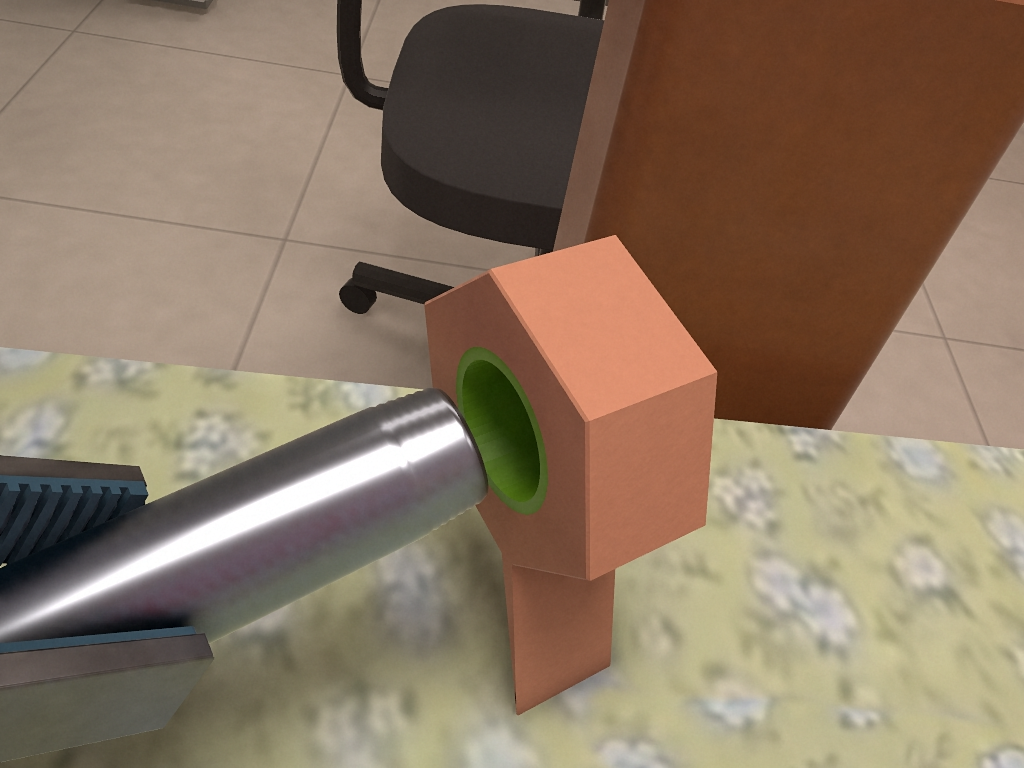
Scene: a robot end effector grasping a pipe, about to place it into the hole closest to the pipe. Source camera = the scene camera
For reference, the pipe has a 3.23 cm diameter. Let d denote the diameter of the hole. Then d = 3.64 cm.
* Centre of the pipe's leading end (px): (459, 442)
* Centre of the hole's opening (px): (498, 431)
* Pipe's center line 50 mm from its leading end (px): (257, 536)
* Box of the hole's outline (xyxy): [462, 359, 539, 502]
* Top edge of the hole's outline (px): (473, 361)
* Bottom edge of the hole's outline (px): (524, 502)
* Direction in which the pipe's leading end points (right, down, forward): [0.86, -0.39, 0.32]
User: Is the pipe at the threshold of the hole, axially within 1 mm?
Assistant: No
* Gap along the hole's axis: 11.3 mm
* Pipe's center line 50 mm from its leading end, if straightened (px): (252, 518)
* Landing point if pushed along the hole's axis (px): (500, 427)
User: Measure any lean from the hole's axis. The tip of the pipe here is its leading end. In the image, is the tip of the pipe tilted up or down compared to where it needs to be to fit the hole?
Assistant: up
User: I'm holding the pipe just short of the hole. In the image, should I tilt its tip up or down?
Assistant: Down
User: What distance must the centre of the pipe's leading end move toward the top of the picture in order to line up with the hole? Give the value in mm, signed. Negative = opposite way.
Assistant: -0.8
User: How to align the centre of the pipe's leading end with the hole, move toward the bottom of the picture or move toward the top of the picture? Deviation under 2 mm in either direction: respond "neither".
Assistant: neither
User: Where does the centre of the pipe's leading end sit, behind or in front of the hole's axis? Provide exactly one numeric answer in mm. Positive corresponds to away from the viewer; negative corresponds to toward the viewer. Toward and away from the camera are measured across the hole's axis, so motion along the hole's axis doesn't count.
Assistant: -1.7
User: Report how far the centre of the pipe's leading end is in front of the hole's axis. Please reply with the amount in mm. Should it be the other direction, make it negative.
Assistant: 1.7
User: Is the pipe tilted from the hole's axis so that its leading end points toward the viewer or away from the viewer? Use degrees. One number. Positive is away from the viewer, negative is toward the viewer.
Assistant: -7.8
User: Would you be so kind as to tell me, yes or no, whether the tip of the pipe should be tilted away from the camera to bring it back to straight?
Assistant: Yes
